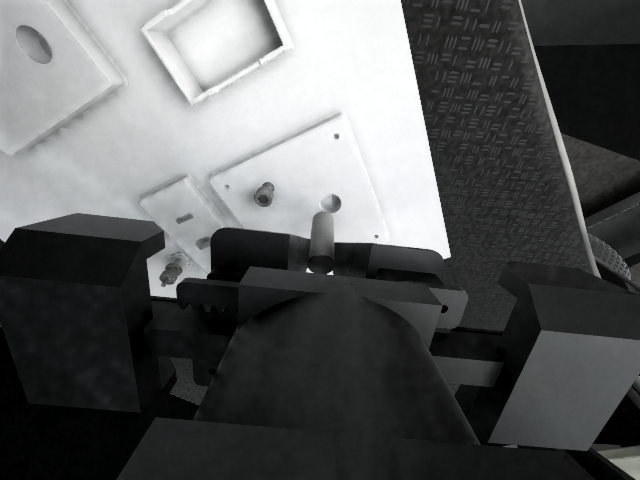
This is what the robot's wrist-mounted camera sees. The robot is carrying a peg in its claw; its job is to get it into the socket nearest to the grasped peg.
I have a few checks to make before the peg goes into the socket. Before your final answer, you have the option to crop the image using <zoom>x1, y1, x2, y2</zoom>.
<zoom>260, 170, 370, 280</zoom>
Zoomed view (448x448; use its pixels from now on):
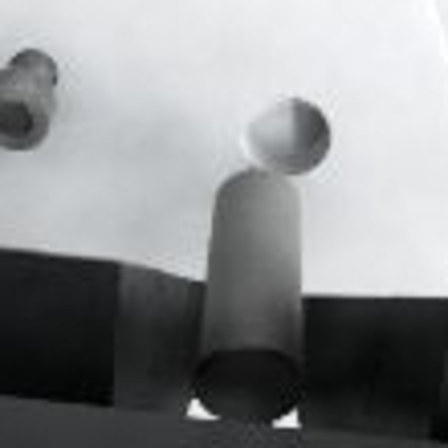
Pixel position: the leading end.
(257, 205)
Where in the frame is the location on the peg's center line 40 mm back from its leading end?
(250, 347)
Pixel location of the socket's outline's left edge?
(240, 138)
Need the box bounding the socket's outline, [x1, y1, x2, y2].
[241, 98, 330, 177]
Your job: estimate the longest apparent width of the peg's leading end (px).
88 px
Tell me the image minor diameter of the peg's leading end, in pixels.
74 px
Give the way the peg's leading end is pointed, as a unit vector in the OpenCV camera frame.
[0.04, -0.60, 0.80]
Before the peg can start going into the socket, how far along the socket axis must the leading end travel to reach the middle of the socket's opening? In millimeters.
18.5 mm
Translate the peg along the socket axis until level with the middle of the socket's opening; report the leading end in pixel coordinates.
(258, 154)
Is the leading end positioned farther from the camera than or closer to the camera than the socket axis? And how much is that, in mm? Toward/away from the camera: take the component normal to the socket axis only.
Farther, 3.5 mm
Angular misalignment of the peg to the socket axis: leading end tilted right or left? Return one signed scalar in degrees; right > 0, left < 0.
1
